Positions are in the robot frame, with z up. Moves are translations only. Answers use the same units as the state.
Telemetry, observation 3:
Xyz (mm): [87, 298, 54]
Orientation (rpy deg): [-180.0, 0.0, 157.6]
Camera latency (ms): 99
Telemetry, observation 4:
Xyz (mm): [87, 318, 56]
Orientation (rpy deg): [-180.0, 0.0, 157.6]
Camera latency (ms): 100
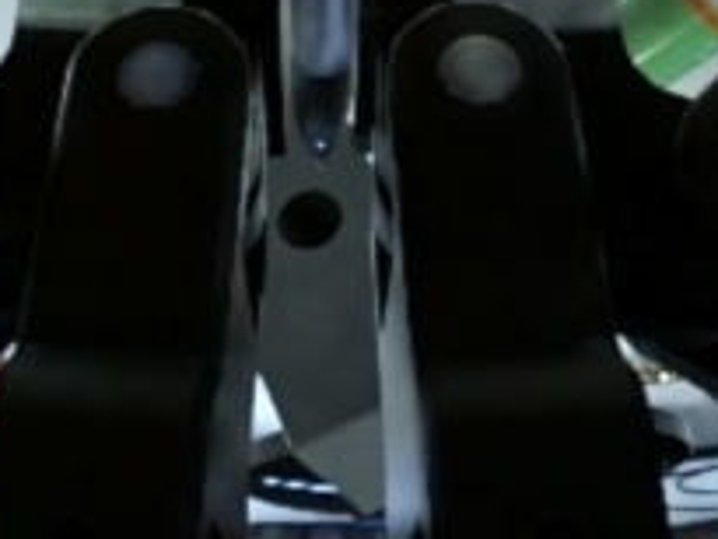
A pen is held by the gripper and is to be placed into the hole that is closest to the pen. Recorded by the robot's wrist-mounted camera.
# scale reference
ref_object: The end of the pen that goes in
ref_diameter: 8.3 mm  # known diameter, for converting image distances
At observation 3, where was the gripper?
[87, 298, 54]
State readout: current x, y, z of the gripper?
[87, 318, 56]
